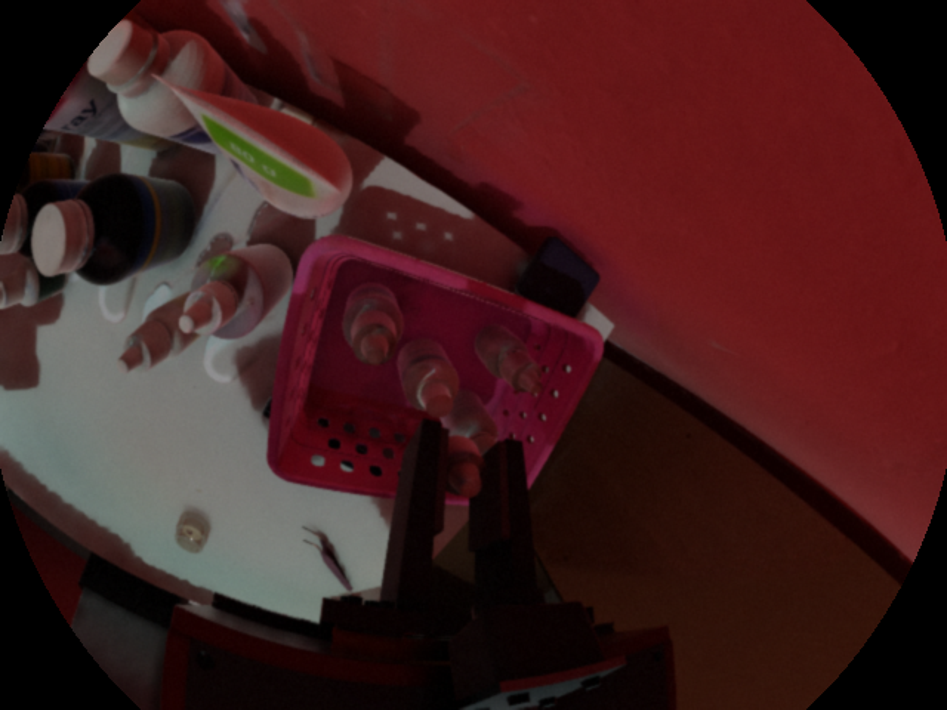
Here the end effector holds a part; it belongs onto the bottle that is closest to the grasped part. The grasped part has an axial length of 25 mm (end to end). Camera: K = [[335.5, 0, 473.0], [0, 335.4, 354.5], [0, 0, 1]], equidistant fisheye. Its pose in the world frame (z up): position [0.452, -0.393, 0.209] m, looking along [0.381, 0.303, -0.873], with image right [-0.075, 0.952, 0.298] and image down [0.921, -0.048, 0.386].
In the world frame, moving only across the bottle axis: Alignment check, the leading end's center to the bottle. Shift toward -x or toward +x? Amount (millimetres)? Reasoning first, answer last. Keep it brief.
Move to the right ≈ 2.7 mm, along [-0.34, 0.94, 0.00]
Move away from the viewer ≈ -2.4 mm, along [0.94, 0.34, 0.00]
x: 2.7 × -0.34 + -2.4 × 0.94 = -3.2 mm
Answer: -x, 3.2 mm

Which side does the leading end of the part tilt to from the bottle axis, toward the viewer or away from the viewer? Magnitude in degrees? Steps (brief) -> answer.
If it were straight, the part would be seen about 43° from end-on
It's seen about 27° from end-on
Its tail end leans 43 - 27 = 16° toward the viewer, so its leading end points away from the viewer
Answer: Away, 16 degrees

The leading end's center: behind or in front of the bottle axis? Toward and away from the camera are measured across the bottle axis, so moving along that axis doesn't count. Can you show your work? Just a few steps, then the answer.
Leading end at [454, 457], bottle at [439, 406]
Gap along the axis ≈ 34.2 mm
Pushed straight on, it lands at [436, 412]
Its miss has a component of 4.2 px away from the viewer
Scale that way ≈ 1.74 px/mm
Offset = 4.2 / 1.74 = 2.4 mm
Answer: Behind

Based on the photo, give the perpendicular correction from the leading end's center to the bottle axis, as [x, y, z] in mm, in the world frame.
[-3.2, 1.7, 0.0]

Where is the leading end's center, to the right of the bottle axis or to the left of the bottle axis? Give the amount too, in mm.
Left, 2.7 mm

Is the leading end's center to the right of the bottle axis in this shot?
No

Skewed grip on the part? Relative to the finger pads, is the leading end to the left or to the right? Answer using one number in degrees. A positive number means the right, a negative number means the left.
0

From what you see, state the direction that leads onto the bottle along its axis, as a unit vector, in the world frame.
[0.00, 0.00, -1.00]

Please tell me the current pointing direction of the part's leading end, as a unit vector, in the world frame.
[0.27, 0.05, -0.96]
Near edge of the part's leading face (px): [445, 436]
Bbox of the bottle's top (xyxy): [426, 394, 453, 418]
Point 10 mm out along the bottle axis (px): [444, 417]
